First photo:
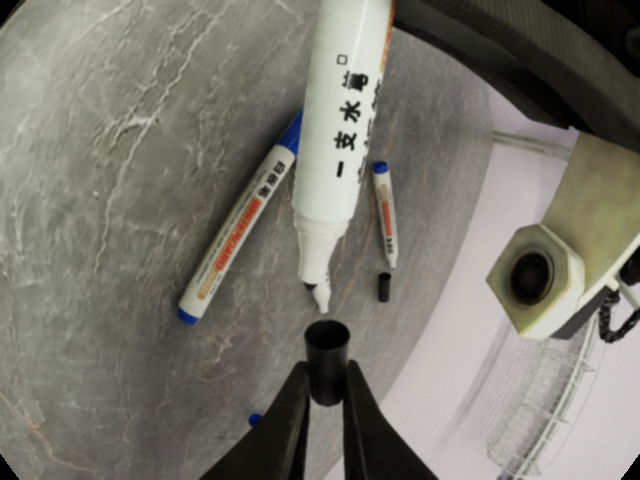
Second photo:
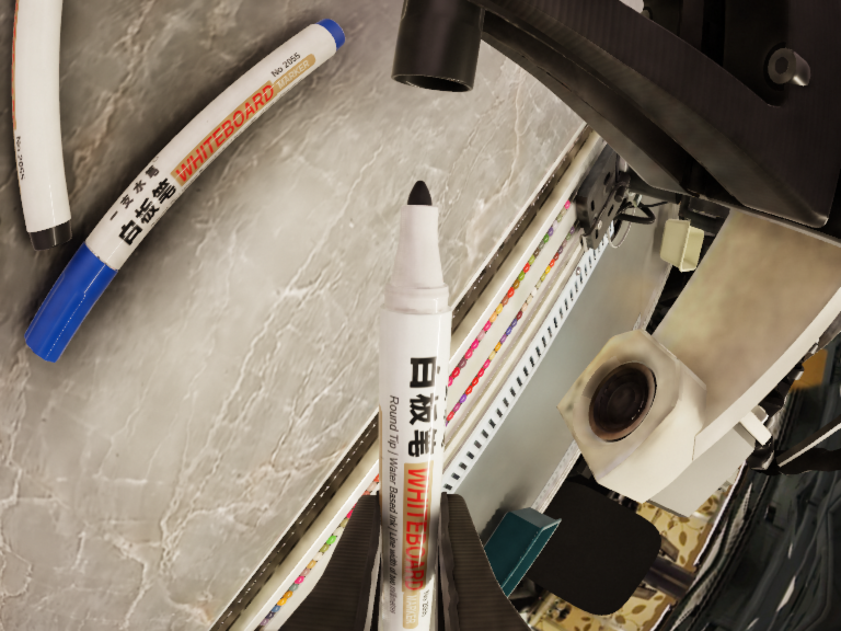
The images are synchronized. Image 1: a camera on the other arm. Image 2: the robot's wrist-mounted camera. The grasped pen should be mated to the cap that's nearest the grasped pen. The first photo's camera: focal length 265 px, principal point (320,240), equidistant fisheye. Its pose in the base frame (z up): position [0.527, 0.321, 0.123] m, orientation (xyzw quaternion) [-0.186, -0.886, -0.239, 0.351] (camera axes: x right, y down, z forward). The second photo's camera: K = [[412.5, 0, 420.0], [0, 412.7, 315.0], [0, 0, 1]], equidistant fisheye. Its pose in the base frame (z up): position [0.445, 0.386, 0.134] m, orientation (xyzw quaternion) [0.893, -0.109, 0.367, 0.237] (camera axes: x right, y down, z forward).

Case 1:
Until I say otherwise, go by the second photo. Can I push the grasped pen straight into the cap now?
No. Tilt the grasped pen's rear end 6 degrees left and 10 degrees to the far side, pivoting on its leading end. Shift the grasped pen 5 mm to the near side. Then push it straight in.
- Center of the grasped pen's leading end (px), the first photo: (309,290)
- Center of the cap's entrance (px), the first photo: (327,334)
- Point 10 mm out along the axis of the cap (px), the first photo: (326,309)
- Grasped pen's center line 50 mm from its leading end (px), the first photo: (343,85)
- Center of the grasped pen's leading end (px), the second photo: (420,180)
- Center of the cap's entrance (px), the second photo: (431,83)
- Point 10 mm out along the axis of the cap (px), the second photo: (423,139)
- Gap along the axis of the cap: 17 mm
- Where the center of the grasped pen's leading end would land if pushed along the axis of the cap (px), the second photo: (434,88)
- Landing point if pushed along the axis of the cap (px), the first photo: (312,336)

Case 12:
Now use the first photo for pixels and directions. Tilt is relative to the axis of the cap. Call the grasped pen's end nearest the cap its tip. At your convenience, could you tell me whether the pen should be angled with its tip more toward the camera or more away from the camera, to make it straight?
Toward

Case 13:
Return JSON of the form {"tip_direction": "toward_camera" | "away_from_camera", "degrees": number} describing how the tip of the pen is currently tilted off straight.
{"tip_direction": "away_from_camera", "degrees": 7}
